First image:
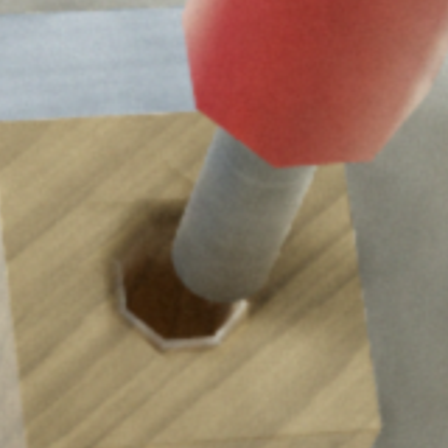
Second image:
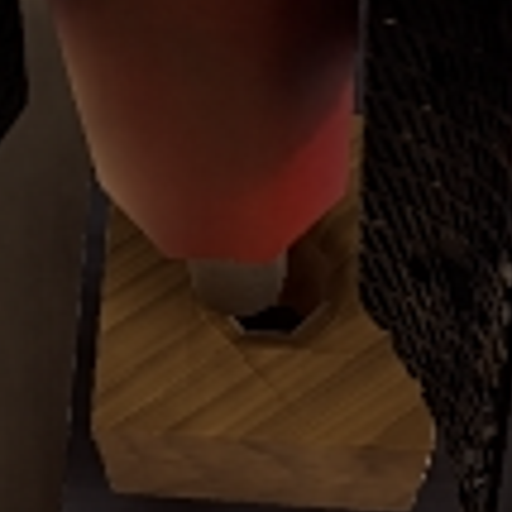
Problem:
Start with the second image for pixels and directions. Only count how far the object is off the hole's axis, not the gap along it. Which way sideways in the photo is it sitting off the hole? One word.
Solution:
left
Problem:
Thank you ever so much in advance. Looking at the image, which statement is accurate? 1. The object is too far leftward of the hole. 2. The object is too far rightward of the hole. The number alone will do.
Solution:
1
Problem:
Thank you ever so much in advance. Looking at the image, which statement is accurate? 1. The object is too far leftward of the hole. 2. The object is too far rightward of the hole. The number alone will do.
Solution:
1
